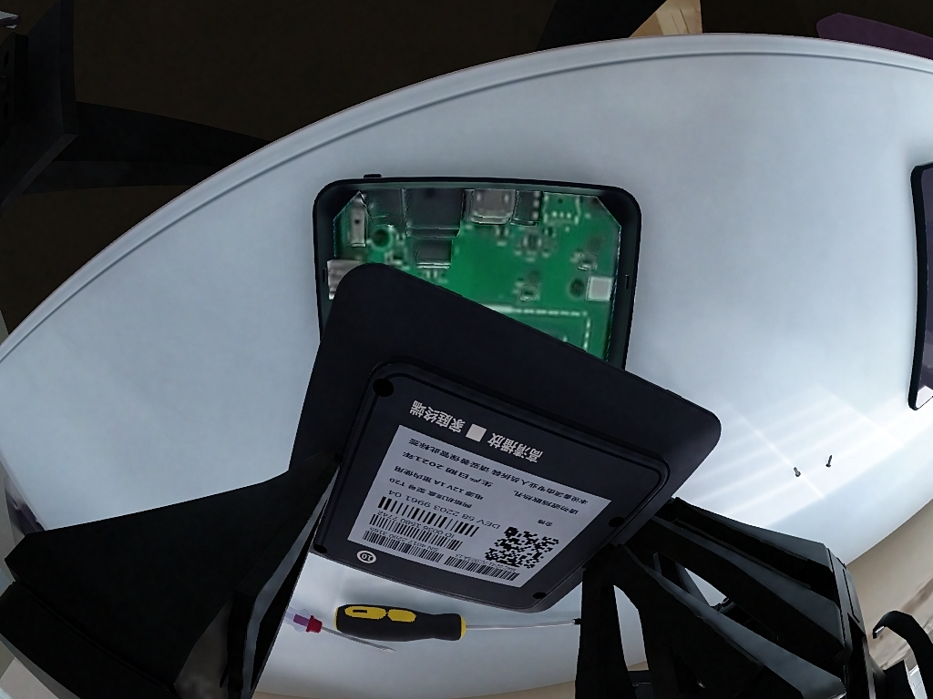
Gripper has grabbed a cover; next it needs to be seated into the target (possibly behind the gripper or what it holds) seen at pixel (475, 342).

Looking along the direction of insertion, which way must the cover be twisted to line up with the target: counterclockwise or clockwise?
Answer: counterclockwise
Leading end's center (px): (477, 494)

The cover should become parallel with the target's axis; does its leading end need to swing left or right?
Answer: Left

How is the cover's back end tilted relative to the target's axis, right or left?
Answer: Left

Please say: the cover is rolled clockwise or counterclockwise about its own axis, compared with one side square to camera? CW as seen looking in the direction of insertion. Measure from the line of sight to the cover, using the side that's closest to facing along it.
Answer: Clockwise
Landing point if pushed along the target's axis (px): (475, 427)

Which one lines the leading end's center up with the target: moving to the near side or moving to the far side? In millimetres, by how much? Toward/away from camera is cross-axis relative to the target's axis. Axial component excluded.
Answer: Near side, 33.1 mm

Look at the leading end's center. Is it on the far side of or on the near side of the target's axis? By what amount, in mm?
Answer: Far side, 33.1 mm
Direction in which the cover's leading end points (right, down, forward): [0.04, -0.45, 0.89]
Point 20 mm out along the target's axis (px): (476, 364)

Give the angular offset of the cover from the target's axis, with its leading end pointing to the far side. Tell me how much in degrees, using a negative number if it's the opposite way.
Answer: -7
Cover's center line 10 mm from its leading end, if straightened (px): (477, 517)
